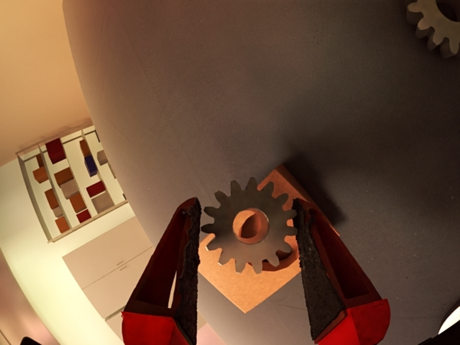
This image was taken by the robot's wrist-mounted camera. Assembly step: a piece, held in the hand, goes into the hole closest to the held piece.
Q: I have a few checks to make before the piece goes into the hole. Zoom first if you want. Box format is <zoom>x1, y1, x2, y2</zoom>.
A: <zoom>140, 90, 340, 290</zoom>
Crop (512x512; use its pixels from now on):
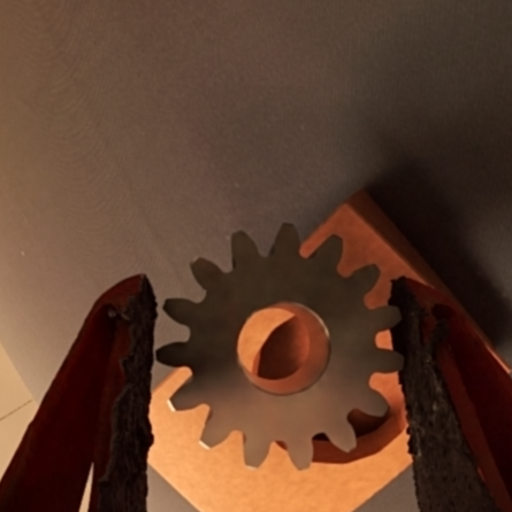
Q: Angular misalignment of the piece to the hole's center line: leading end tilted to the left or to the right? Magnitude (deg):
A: 8° left
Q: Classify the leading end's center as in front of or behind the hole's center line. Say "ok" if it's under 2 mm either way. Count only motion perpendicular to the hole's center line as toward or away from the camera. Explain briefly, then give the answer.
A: Leading end at (273, 344), hole at (334, 388)
Gap along the axis ≈ 21.7 mm
Pushed straight in, it lands at (283, 323)
Its miss has a component of 54.6 px toward the viewer
Scale that way ≈ 3.84 px/mm
Offset = 54.6 / 3.84 = 14.2 mm
So: In front
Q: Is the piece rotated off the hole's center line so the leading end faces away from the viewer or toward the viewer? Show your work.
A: Leading end at (273, 344)
20 mm back along its center line: (281, 347)
If it were straight, that would be at (260, 370)
The difference has a component of 25.3 px toward the viewer
At about 5.44 px/mm, that's 25.3 / 5.44 = 4.7 mm
Its tail end leans asin(4.7 / 20) = 14° that way, so its leading end points away from the viewer
So: Away
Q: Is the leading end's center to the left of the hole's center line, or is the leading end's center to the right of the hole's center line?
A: Left
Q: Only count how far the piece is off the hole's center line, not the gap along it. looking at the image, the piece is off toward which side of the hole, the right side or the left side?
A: the left side
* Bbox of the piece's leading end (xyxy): [173, 244, 371, 441]
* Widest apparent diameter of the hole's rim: 170 px
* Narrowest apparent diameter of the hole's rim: 158 px
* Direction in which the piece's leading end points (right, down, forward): [0.01, 0.21, 0.98]
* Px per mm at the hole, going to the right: 4.0
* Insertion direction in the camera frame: [0.19, 0.00, 0.98]
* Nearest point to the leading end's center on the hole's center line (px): (333, 419)
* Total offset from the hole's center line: 21.2 mm
